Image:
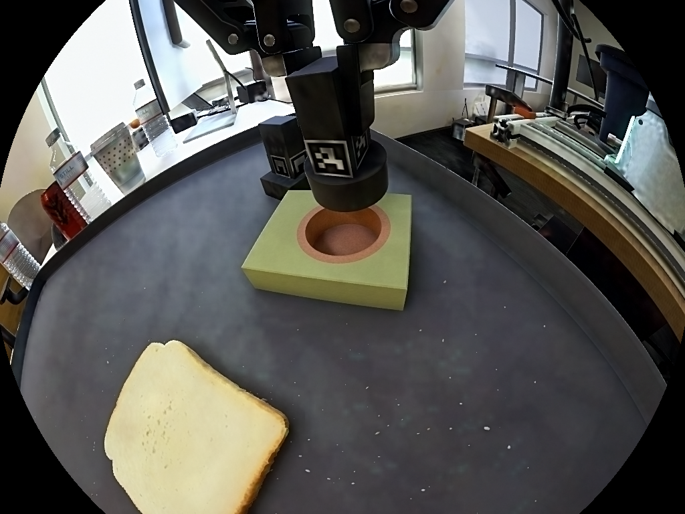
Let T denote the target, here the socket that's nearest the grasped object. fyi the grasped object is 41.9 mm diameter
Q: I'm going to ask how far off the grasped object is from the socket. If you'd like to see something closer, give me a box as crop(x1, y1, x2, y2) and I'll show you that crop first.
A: crop(260, 30, 560, 330)
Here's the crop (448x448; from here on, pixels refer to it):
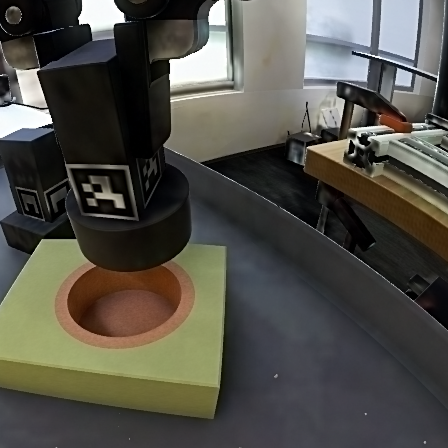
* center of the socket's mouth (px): [123, 293]
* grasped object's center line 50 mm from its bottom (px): [108, 104]
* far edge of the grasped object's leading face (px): [128, 198]
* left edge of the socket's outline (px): [67, 300]
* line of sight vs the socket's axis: 48.1°
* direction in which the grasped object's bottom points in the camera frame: [0.17, 0.52, 0.84]
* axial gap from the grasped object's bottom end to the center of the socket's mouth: 21.3 mm
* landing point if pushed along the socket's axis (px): [139, 275]
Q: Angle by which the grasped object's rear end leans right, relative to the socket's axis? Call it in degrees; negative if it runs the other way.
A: -3.8
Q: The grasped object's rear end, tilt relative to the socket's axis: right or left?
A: left
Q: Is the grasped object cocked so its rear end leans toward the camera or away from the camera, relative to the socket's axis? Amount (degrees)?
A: toward, 8.3°
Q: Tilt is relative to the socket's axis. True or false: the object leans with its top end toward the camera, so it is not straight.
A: True
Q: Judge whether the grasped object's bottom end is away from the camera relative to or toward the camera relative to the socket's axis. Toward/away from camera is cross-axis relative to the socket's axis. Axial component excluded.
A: away
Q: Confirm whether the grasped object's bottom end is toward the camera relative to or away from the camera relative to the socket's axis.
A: away
